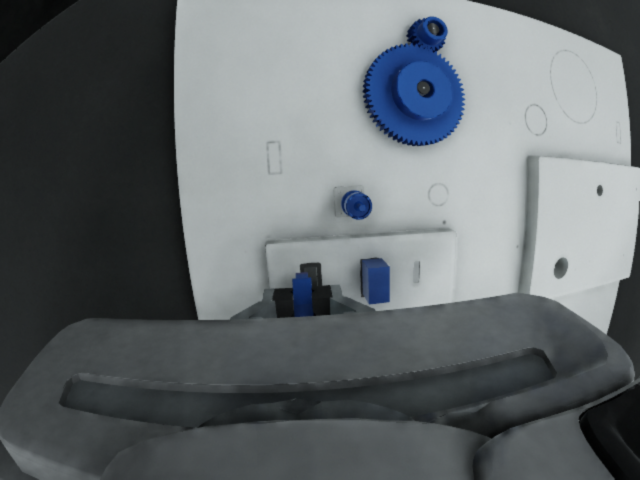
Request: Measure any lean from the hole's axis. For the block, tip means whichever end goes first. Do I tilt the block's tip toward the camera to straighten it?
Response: No.
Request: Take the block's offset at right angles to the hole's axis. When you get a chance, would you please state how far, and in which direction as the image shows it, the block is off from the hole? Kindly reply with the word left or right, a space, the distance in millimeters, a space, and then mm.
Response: left 5 mm
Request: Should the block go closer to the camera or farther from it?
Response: Farther
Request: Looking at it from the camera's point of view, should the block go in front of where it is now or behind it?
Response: behind
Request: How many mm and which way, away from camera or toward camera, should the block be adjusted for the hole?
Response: 2 mm away from the camera.
